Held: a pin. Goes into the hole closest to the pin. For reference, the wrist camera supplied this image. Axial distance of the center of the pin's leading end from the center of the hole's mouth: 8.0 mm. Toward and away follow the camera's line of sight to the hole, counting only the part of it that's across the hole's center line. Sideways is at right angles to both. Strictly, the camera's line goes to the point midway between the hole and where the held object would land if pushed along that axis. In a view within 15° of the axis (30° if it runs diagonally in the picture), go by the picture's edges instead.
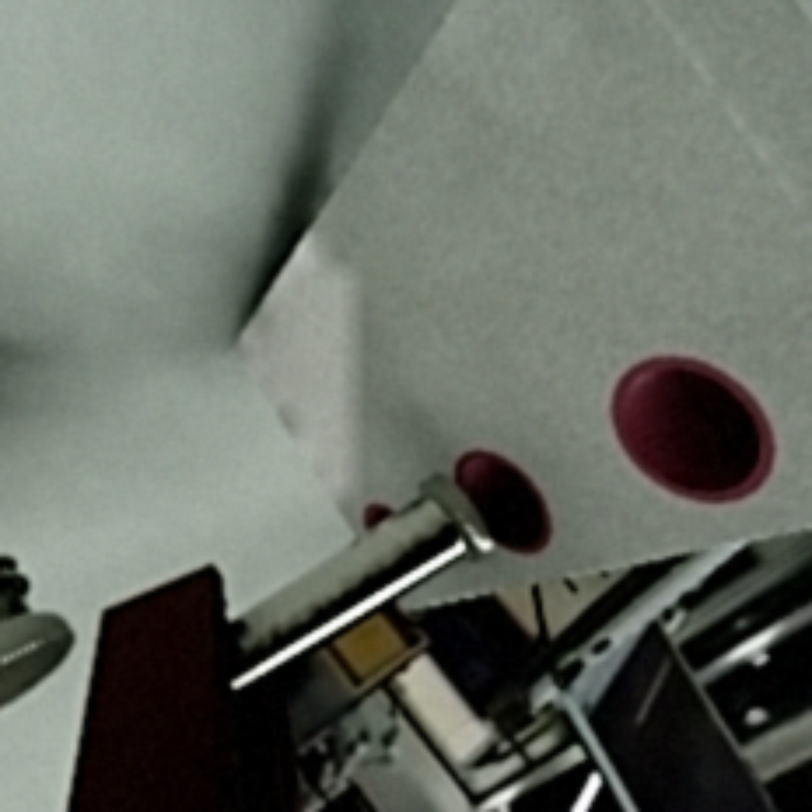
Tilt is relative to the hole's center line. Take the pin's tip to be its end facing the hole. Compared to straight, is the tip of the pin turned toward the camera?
Yes
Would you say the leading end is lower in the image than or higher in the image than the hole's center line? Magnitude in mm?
Higher, 2 mm
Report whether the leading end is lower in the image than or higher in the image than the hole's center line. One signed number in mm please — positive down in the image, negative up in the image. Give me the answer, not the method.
-2
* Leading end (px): (464, 511)
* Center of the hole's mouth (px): (500, 502)
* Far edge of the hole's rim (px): (477, 519)
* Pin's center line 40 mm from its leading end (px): (261, 643)
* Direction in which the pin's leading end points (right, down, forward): [0.84, -0.54, 0.01]
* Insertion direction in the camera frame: [0.81, -0.49, 0.34]
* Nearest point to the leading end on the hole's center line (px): (467, 526)
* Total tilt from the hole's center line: 19 deg
